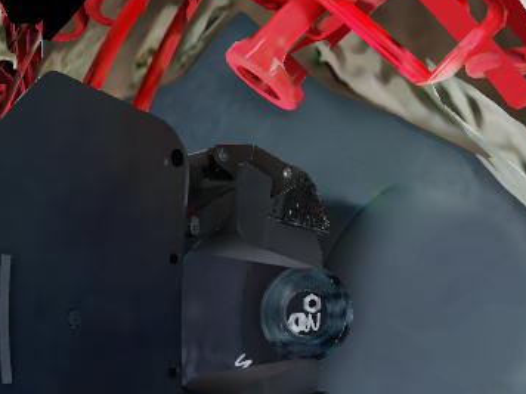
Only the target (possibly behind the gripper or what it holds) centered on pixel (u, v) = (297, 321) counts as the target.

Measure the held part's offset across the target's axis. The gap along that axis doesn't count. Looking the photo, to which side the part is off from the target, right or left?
Right

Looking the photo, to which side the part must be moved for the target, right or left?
Left

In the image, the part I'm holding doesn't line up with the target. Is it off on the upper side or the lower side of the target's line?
upper
